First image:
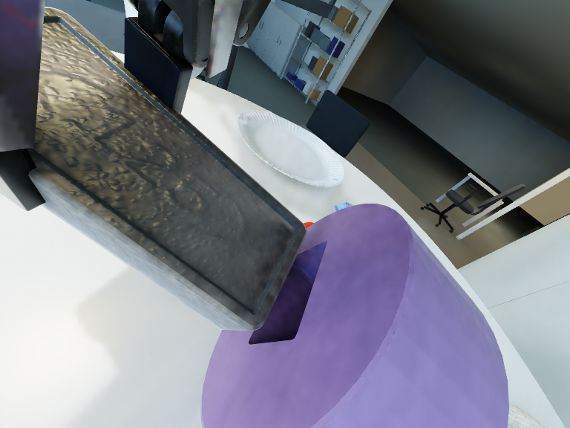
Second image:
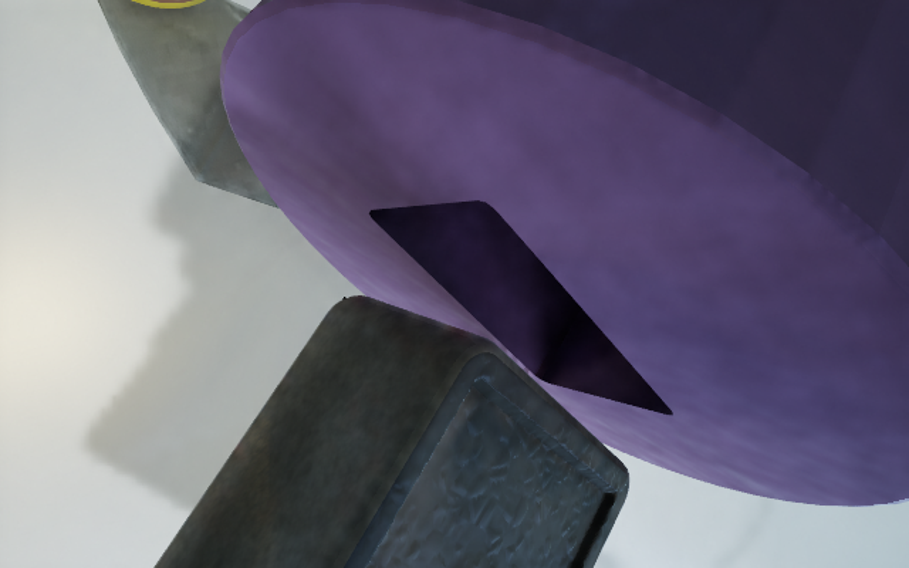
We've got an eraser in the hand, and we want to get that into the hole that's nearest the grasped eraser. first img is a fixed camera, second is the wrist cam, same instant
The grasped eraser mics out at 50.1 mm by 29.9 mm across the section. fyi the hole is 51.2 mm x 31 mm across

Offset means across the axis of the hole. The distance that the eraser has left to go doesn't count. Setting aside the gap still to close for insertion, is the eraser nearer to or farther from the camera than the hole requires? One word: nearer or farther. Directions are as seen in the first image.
nearer
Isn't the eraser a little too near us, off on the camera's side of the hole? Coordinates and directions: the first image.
Yes
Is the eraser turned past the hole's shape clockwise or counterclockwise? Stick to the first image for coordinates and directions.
clockwise
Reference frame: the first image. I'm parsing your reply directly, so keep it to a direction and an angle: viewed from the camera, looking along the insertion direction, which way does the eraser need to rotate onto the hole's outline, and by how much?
counterclockwise 8°
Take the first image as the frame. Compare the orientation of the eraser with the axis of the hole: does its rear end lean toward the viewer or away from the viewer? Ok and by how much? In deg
0°
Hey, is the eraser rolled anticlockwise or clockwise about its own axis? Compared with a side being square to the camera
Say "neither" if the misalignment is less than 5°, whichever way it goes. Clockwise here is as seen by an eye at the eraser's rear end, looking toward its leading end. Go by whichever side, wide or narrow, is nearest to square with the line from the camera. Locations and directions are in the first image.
anticlockwise
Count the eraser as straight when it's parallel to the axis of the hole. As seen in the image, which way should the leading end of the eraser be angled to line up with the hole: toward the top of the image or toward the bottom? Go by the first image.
bottom
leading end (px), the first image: [271, 278]
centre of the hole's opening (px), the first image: [291, 287]
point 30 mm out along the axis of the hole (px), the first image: [244, 243]
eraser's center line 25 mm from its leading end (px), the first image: [227, 243]
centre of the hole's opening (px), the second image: [520, 314]
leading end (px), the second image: [500, 382]
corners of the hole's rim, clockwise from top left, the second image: [363, 210], [486, 199], [677, 417], [540, 381]
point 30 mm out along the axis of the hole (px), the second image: [419, 483]
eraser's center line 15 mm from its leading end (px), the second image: [451, 468]
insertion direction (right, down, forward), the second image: [0.52, -0.79, 0.32]
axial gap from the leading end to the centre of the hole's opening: 10.6 mm
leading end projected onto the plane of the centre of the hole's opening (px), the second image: [532, 327]
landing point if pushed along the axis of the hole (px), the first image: [288, 294]
